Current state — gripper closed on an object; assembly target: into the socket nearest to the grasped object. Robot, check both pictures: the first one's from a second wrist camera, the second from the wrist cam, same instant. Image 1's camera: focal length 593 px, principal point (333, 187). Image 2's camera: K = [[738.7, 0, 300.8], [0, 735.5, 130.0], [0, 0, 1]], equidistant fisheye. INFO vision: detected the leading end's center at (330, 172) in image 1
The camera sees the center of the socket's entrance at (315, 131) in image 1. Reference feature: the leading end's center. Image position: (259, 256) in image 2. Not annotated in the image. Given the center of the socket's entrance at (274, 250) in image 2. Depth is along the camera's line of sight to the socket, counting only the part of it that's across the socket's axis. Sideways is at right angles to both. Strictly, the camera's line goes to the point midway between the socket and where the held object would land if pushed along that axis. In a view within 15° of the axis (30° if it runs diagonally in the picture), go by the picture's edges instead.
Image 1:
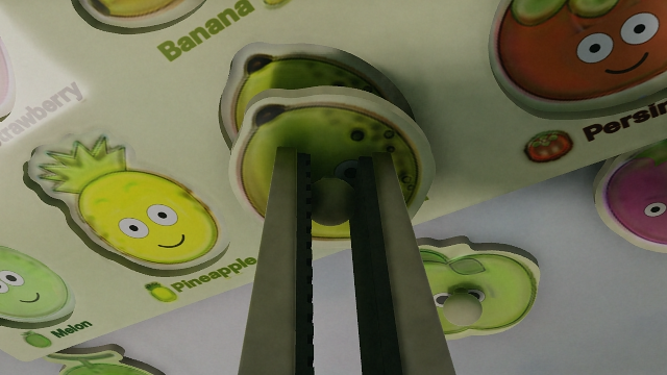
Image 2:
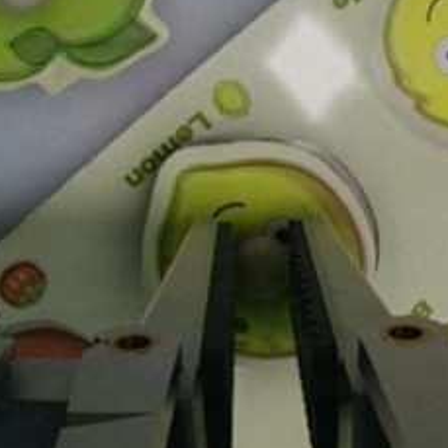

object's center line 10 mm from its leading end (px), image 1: (331, 200)
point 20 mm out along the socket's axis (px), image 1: (306, 184)
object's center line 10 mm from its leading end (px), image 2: (260, 269)
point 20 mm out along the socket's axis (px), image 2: (289, 273)
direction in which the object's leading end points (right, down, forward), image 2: [-0.08, -0.11, 0.99]
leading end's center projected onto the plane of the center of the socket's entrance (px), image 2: (252, 242)
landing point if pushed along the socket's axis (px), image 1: (334, 140)
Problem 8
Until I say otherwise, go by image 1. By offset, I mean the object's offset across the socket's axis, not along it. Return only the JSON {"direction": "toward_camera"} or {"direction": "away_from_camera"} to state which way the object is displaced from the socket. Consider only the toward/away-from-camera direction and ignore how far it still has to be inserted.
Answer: {"direction": "away_from_camera"}
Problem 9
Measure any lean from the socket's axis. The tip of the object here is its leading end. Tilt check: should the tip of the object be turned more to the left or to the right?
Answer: right
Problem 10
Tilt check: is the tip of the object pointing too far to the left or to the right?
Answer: left
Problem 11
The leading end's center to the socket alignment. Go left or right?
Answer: left
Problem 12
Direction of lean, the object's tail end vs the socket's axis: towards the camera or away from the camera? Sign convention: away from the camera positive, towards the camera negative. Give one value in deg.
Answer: -2
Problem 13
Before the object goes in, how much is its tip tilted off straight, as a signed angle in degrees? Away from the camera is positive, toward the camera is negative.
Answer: +2°
